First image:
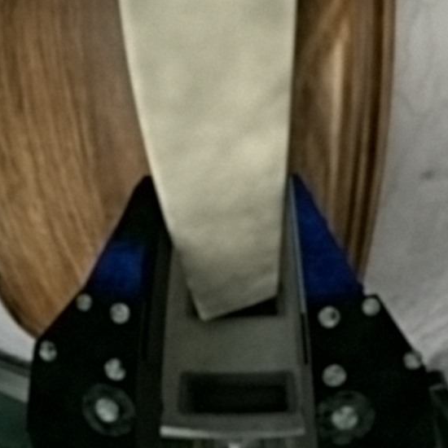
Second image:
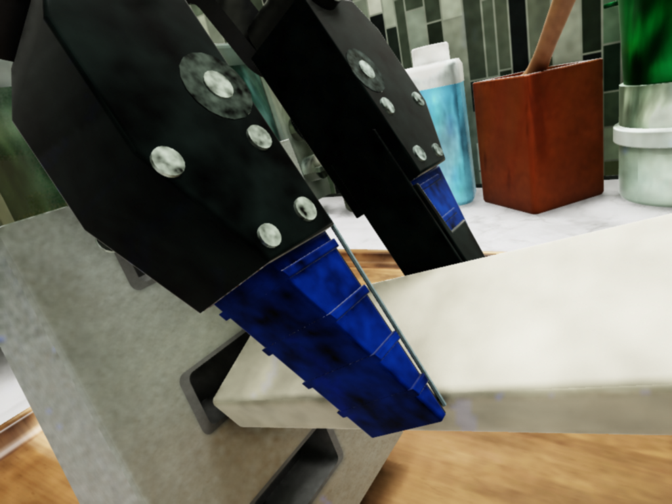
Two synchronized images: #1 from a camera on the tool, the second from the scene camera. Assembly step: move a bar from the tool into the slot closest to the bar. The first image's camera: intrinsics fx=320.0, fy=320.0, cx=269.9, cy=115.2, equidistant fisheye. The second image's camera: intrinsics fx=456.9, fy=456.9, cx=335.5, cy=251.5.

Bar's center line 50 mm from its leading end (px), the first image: (224, 213)

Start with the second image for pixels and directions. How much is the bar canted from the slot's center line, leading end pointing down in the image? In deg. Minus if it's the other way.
+3.2

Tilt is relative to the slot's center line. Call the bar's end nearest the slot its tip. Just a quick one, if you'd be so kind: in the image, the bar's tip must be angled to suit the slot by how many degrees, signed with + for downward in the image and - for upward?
-3.2°
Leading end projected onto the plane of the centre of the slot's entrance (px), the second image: (246, 364)
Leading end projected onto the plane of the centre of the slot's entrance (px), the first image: (235, 300)
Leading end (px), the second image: (253, 363)
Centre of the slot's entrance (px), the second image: (246, 363)
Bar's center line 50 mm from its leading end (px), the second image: (418, 344)

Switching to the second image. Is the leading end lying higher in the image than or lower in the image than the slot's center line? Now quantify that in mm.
Lower, 0.3 mm
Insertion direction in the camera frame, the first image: [-0.01, 0.89, 0.46]
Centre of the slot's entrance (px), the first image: (235, 301)

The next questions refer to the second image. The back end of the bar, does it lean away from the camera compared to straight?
No
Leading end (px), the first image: (235, 297)
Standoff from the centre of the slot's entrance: 2.8 mm
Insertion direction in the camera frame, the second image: [-0.77, 0.17, 0.61]

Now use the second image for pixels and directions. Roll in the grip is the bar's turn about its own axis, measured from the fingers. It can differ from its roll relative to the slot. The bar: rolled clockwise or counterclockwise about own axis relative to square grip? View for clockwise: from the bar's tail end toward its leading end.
Counterclockwise
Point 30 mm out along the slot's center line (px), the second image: (334, 360)

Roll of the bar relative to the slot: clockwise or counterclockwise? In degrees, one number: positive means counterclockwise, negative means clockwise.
+21.1
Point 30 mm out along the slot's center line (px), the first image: (228, 255)
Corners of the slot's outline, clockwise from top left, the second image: (187, 375), (275, 309), (293, 352), (212, 427)
